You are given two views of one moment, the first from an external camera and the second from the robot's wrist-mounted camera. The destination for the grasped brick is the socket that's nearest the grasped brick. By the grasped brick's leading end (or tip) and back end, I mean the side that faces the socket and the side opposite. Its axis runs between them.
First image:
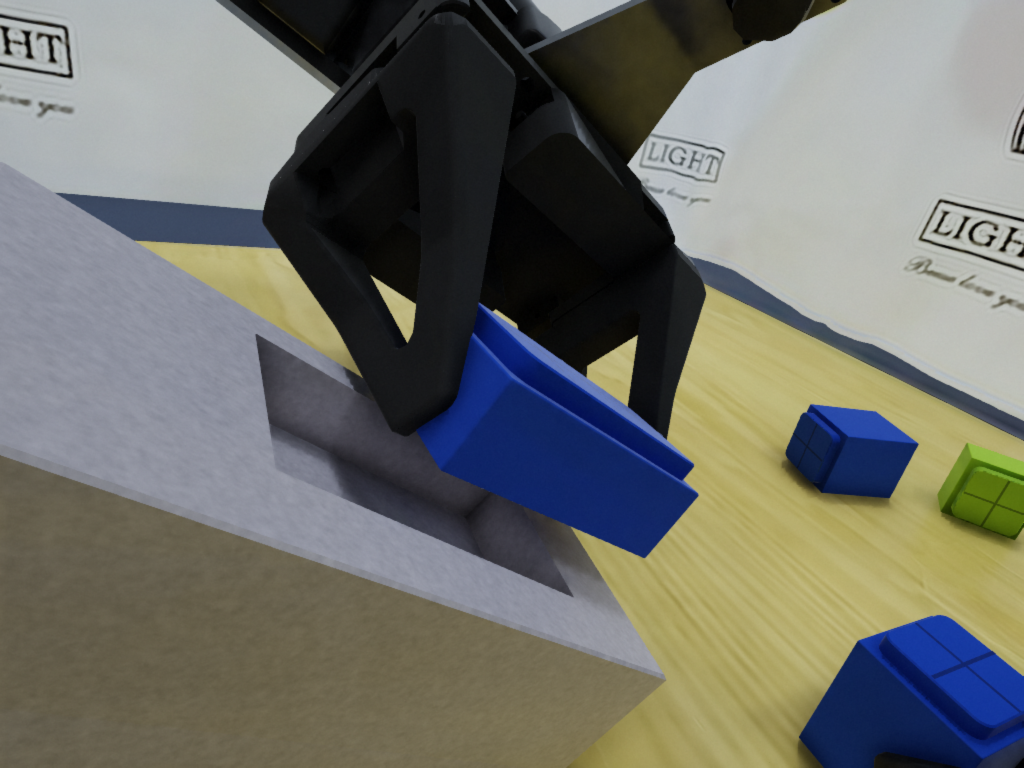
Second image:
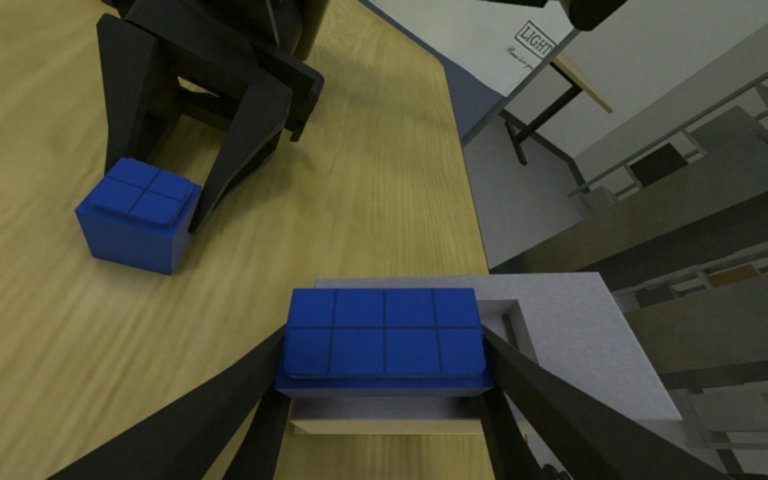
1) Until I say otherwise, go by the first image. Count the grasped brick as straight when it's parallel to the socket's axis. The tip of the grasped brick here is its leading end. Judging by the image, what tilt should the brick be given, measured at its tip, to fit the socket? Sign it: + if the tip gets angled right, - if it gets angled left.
-6°
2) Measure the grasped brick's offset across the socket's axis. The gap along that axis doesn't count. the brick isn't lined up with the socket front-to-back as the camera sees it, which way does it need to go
forward, toward the camera
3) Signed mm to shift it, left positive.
14 mm
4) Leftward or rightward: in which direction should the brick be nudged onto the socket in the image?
Leftward
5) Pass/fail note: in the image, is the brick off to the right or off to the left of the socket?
Off to the right
